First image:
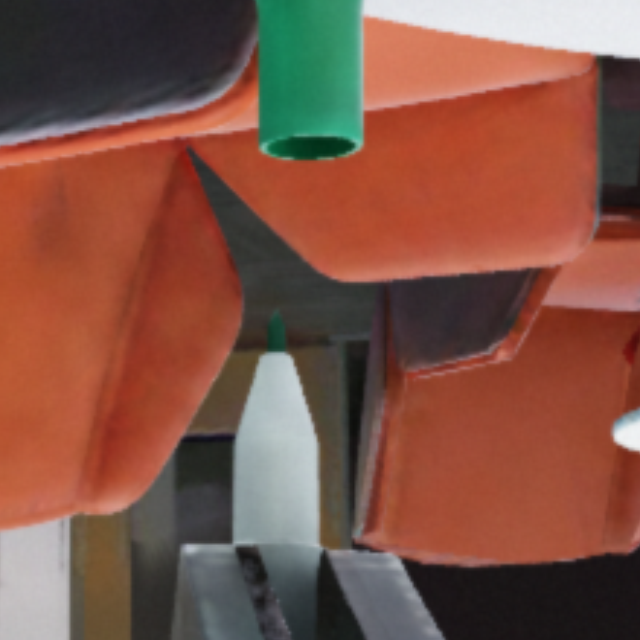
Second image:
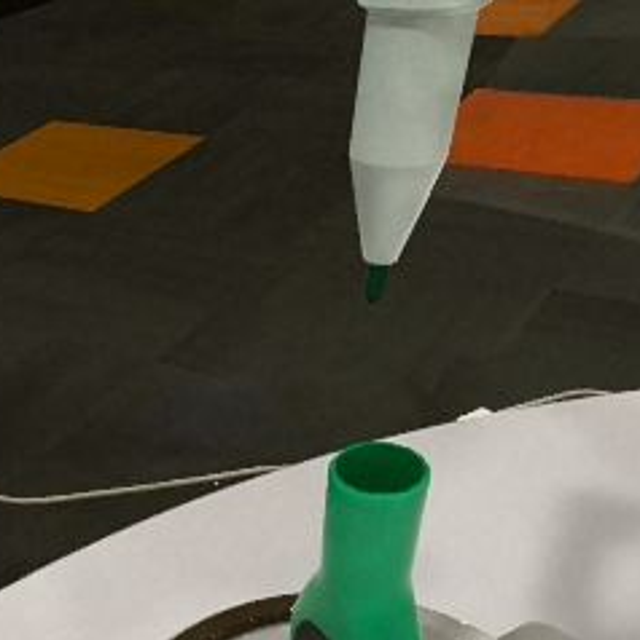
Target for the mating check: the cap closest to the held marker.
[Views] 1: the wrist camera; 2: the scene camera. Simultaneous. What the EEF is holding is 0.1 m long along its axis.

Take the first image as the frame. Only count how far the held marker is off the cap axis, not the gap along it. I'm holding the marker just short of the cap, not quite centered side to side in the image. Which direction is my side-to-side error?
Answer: Leftward.

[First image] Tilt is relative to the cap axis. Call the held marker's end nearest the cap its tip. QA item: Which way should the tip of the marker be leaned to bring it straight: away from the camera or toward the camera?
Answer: The tip should be leaned 5° toward the camera.

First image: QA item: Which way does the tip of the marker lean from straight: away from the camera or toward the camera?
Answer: The tip leans 5° away from the camera.

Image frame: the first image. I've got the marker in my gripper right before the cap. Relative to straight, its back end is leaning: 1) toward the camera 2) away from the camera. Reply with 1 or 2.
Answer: 1
